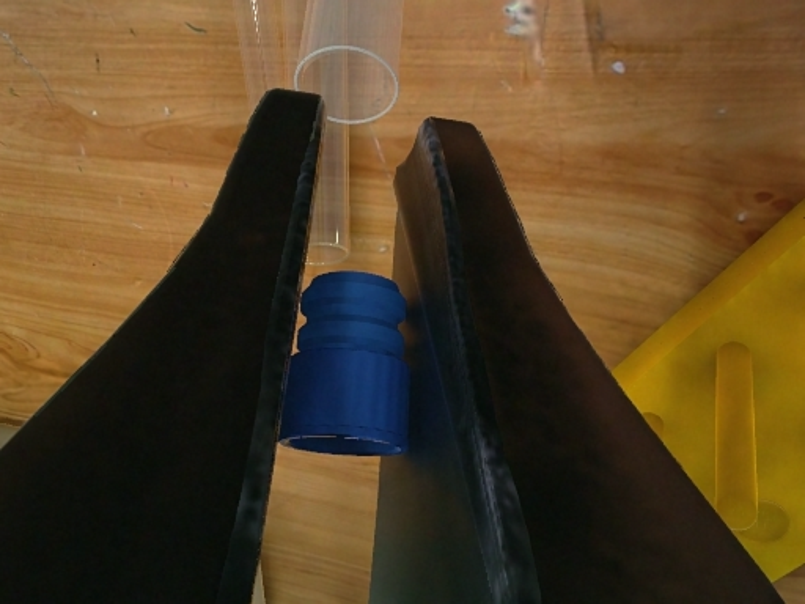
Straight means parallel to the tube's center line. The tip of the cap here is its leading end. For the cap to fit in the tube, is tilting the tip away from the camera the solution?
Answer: Yes
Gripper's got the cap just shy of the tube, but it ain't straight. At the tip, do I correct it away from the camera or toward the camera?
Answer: Away
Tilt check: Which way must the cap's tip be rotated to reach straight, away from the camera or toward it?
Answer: The tip must be rotated 11.5° away from the camera.
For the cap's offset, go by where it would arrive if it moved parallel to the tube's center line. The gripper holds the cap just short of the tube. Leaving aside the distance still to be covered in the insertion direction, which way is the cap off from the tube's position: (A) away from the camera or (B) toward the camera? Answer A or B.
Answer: A
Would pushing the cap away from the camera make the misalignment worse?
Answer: Yes
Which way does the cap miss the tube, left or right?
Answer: right
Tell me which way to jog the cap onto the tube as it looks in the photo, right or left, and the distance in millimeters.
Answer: Left, 3.1 millimeters
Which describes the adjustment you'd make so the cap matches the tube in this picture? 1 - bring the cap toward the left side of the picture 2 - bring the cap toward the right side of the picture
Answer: 1
